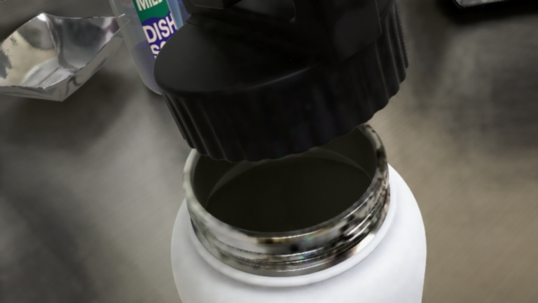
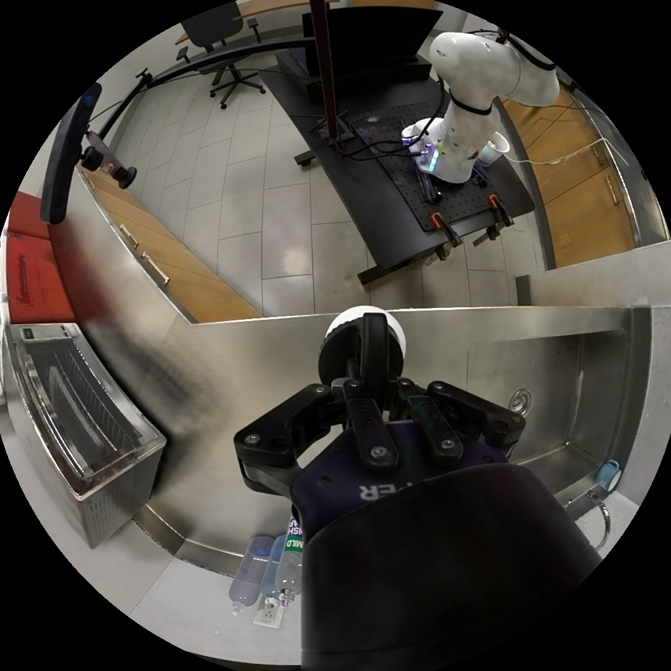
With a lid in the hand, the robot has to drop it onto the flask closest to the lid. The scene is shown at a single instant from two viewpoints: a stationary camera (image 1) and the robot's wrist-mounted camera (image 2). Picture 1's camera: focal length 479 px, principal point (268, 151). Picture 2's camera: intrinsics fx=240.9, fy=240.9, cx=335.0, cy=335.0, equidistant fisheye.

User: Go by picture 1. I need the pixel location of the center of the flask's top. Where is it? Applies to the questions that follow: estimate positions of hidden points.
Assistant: (281, 157)
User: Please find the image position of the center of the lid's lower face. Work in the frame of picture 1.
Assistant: (290, 86)
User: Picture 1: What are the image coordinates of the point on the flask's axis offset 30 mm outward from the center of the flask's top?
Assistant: (267, 74)
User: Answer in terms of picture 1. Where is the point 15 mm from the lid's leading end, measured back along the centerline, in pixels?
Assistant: (273, 42)
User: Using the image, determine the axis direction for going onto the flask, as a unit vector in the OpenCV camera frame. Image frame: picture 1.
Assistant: [0.14, 0.74, 0.65]
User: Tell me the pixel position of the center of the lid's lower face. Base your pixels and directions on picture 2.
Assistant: (358, 358)
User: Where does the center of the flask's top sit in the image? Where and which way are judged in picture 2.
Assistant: (368, 350)
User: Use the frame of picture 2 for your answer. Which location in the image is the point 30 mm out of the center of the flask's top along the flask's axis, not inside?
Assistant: (371, 354)
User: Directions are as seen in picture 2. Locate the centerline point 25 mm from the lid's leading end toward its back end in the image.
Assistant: (363, 368)
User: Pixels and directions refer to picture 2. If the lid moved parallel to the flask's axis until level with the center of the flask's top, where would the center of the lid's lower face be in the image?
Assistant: (357, 355)
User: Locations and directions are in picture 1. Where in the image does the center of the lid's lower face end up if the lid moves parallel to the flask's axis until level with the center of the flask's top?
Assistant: (296, 135)
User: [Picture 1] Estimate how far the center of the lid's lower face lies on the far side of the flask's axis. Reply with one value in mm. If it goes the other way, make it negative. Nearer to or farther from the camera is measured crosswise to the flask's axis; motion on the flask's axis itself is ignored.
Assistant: 10
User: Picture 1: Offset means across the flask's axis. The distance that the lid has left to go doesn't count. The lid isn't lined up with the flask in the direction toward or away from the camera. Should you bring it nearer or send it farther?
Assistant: Nearer
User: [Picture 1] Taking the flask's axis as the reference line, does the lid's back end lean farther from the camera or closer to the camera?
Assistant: Farther
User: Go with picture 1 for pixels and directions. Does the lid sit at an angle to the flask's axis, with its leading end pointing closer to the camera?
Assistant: Yes
